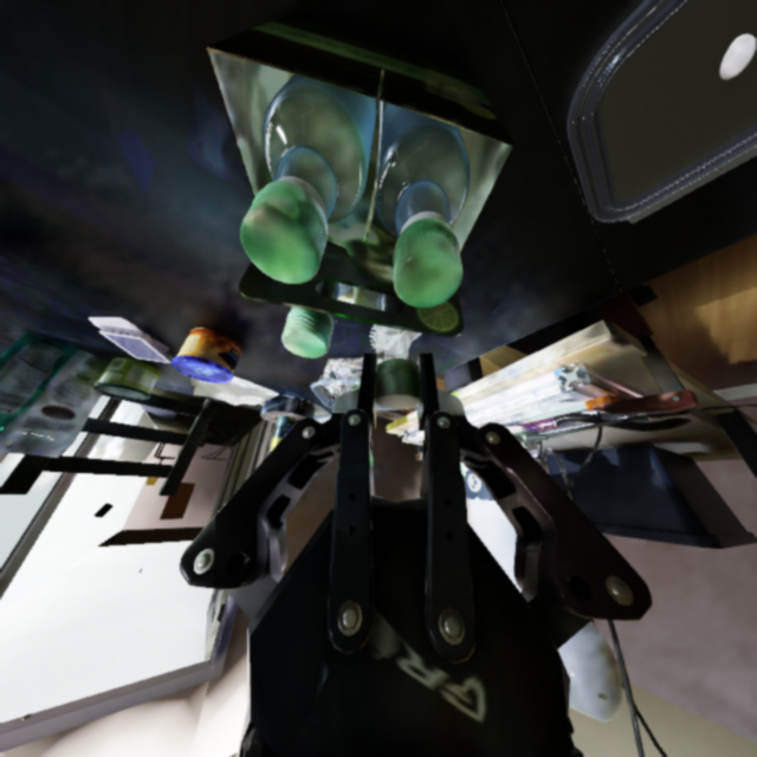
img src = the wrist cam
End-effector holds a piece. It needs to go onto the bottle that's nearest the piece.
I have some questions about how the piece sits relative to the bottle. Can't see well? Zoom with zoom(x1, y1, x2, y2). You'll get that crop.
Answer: zoom(340, 310, 460, 430)
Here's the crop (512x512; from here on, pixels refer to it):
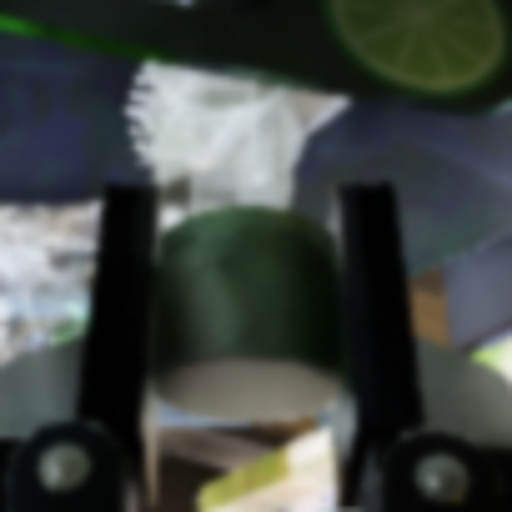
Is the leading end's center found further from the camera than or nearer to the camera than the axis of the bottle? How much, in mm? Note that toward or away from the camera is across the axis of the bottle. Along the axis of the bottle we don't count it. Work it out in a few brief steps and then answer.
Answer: Leading end at [247, 254], bottle at [220, 202]
Gap along the axis ≈ 9.4 mm
Pushed straight on, it lands at [247, 196]
Its miss has a component of 6.8 px nearer to the camera
Scale that way ≈ 3.92 px/mm
Offset = 6.8 / 3.92 = 1.7 mm
Answer: 1.7 mm nearer
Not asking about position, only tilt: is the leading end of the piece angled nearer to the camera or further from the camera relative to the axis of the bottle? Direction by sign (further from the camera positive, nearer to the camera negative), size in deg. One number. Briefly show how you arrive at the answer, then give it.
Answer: Leading end at [247, 254]
20 mm back along its center line: [246, 392]
If it were straight, that would be at [245, 392]
The difference has a component of 0.4 px further from the camera
At about 2.95 px/mm, that's 0.4 / 2.95 = 0.1 mm
Its rear end leans asin(0.1 / 20) = 0° that way
Answer: 0
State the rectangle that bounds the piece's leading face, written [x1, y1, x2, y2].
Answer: [155, 204, 340, 296]
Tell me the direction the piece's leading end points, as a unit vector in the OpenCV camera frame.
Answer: [0.05, -0.89, 0.46]
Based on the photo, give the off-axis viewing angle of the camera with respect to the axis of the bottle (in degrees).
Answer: 57
